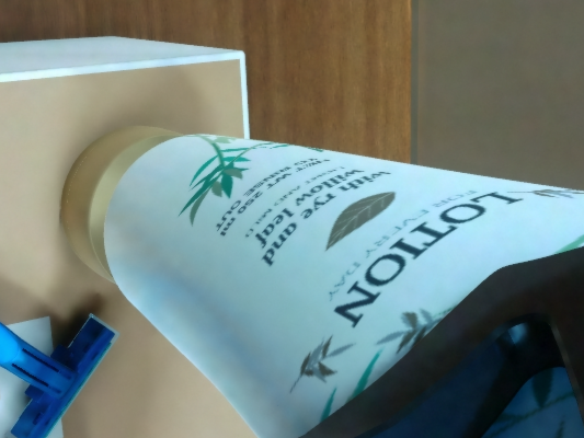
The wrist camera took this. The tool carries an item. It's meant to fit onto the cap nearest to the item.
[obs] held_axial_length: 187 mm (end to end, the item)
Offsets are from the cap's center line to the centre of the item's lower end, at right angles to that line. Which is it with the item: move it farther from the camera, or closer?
Move it farther from the camera, 8 mm.
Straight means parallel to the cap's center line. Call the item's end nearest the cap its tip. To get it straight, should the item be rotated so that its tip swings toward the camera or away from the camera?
Toward the camera
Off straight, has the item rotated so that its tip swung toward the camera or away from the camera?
Away from the camera
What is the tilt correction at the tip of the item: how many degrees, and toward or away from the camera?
9° toward the camera
